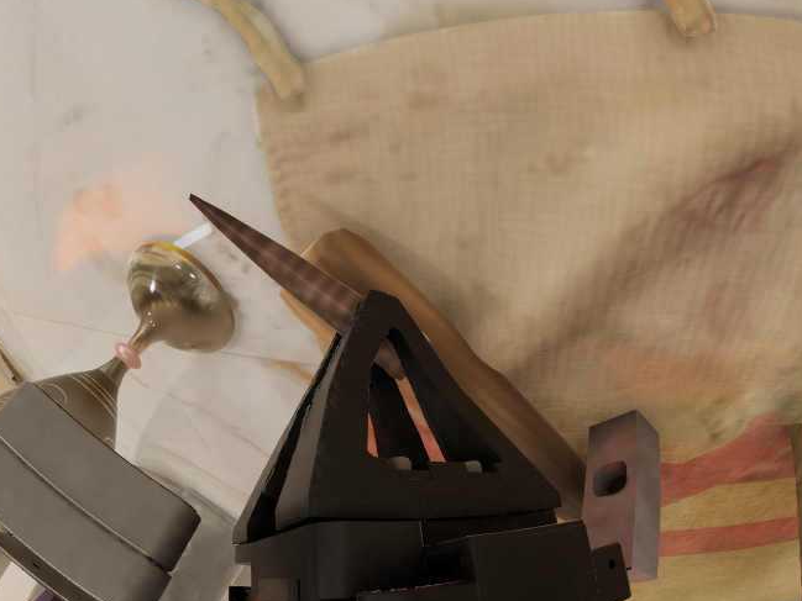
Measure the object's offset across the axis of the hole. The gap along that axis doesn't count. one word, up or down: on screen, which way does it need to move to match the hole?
up
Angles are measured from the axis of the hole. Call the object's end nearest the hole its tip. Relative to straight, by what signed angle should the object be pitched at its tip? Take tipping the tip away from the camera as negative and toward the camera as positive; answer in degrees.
-10°
